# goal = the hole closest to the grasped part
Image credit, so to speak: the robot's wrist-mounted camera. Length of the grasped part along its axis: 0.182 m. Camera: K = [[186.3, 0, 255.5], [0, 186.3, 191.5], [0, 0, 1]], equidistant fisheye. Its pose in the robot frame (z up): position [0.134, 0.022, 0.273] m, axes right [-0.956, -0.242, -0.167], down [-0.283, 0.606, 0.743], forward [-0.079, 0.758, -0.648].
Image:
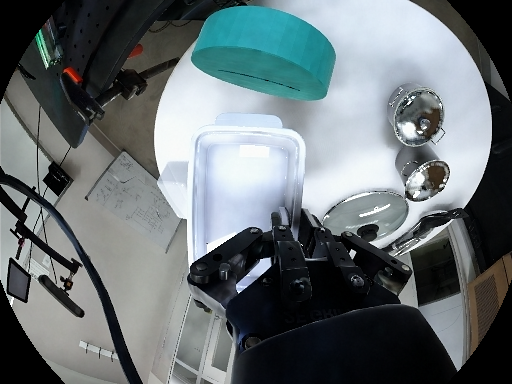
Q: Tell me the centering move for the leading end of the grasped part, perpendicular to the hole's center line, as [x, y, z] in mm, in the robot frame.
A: [1.5, 2.0, -3.2]
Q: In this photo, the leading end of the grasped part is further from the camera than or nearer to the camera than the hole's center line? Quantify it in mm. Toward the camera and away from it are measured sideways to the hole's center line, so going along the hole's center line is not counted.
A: Hard to tell from this view: somewhere between 12 mm nearer and 2 mm further. I'd look again from closer, or from another side.
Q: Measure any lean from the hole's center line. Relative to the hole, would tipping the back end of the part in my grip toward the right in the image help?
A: No
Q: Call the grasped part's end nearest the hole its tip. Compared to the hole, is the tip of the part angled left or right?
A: Left.
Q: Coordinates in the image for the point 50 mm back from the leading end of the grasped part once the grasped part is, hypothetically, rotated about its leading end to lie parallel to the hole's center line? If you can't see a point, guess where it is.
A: (234, 167)
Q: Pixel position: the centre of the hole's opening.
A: (258, 78)
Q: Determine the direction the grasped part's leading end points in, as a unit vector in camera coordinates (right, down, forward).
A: [0.07, -0.99, -0.10]
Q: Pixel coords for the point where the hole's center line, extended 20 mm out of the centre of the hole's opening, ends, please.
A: (251, 98)
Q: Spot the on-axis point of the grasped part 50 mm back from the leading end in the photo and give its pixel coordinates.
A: (244, 170)
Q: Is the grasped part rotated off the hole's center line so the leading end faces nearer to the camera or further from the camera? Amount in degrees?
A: further, 14 degrees
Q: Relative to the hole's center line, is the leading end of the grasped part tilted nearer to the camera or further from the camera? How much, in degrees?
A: further, 14 degrees
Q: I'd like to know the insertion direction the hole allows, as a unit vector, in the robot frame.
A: [0.02, -0.85, -0.52]
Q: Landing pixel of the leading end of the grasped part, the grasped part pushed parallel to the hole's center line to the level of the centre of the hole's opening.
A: (259, 77)
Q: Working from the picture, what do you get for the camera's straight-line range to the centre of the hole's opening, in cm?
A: 17.4 cm
